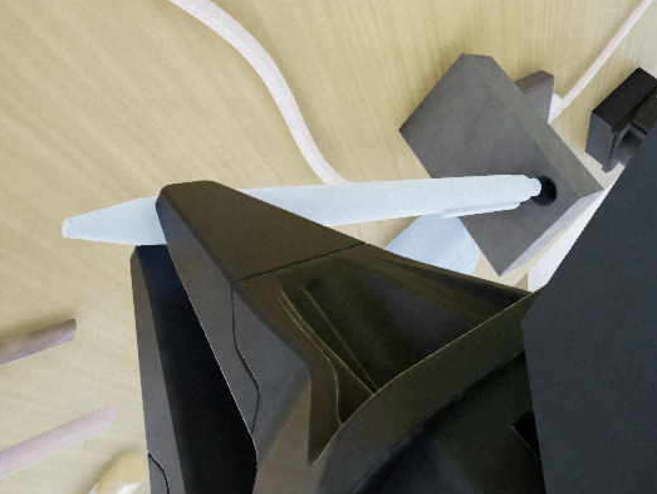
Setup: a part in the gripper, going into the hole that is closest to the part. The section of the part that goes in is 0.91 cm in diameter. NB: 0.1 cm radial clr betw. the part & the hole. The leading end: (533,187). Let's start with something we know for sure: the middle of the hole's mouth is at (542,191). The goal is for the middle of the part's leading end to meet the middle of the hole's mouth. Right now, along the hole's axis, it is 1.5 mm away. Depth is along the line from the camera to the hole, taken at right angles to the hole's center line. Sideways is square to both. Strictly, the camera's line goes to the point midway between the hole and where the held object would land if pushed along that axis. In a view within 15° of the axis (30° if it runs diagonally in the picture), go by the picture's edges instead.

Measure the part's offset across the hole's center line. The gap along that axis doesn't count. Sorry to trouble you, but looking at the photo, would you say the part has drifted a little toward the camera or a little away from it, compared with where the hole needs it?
away

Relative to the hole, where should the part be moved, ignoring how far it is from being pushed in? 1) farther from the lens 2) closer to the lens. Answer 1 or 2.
2

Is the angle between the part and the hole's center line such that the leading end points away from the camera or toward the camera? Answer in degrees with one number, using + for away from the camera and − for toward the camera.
-4

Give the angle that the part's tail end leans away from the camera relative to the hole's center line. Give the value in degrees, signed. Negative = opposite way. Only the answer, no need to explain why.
4

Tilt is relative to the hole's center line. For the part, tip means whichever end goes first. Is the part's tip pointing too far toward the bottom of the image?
Yes

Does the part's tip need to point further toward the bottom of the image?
No
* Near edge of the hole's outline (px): (555,187)
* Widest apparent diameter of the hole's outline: 31 px
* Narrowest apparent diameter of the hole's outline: 27 px
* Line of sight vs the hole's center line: 28 deg
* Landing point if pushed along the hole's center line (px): (535,186)
